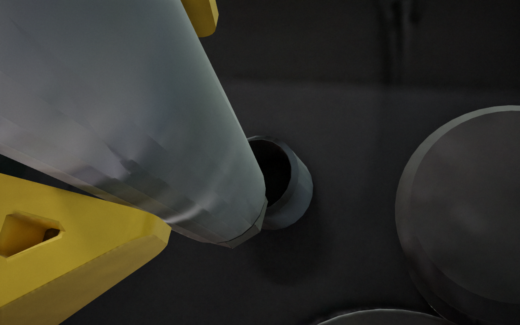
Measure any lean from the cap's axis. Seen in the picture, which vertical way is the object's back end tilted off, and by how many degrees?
Down, 3°
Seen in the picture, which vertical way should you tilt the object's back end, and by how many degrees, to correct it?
Up, 3°
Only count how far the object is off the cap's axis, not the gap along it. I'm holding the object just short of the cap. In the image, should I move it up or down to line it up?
up
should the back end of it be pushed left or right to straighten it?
left
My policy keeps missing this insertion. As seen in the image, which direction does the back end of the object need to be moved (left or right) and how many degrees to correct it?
Left, 13 degrees
